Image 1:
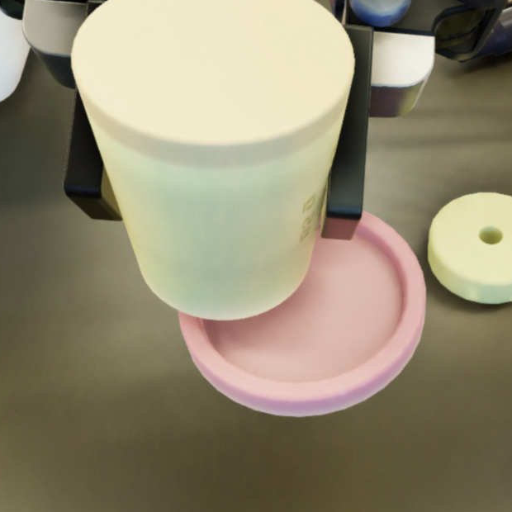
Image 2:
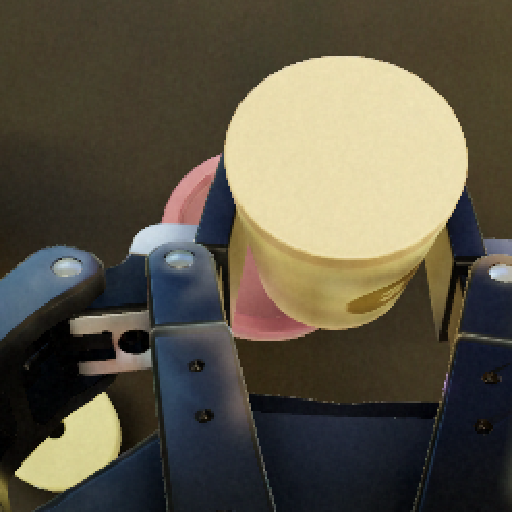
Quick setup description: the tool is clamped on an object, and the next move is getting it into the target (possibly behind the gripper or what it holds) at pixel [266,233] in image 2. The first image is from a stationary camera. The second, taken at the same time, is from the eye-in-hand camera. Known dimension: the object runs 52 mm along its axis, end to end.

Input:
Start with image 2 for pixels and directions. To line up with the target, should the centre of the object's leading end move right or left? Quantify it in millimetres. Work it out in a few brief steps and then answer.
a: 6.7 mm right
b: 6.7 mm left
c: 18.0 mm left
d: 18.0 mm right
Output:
Bottom at (333, 260), target at (266, 233)
Gap along the axis ≈ 4.3 mm
Pushed straight in, it lands at (330, 267)
Its miss has a component of 71.2 px right
Scale that way ≈ 3.95 px/mm
Offset = 71.2 / 3.95 = 18.0 mm
=> c

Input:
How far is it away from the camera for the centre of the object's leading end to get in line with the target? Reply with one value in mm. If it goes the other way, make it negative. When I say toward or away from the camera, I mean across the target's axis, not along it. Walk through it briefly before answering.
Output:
Image 2: bottom at (333, 260), target at (266, 233)
Image 1: bottom at (225, 251), target at (301, 289)
Let g be the gap along the axis, d the offset away from image 2's camera, and s the offset to the right in image 2
s ≈ 18.0 mm
In image 2 it looks -2.7 mm out along the axis: 0.45 g + 0.89 d - 0.1 s = -2.7
In image 1 it looks 10.7 mm out along the axis: 0.6 g - 0.74 d + 0.31 s = 10.7
Solving: g = 4.5 mm, d = -3.3 mm
=> 3.3

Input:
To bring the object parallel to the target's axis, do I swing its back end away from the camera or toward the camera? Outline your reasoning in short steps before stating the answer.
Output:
Bottom at (333, 260)
50 mm back along its center line: (346, 153)
If it were straight, that would be at (381, 154)
The difference has a component of 8.5 px toward the camera
At about 4.28 px/mm, that's 8.5 / 4.28 = 2.0 mm
Its back end leans asin(2.0 / 50) = 2° that way, so its bottom points away from the camera
=> away

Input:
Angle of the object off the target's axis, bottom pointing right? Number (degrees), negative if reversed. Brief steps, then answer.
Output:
Bottom at (333, 260)
50 mm back along its center line: (346, 153)
If it were straight, that would be at (381, 154)
The difference has a component of 33.5 px left
At about 5.25 px/mm, that's 33.5 / 5.25 = 6.4 mm
Its back end leans asin(6.4 / 50) = 7° that way, so its bottom points right
=> 7
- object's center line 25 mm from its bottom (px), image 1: (221, 168)
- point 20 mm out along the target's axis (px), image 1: (292, 228)
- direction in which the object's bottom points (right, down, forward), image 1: [-0.08, 0.60, 0.79]
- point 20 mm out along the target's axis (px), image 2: (276, 197)
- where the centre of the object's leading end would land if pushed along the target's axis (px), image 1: (229, 263)
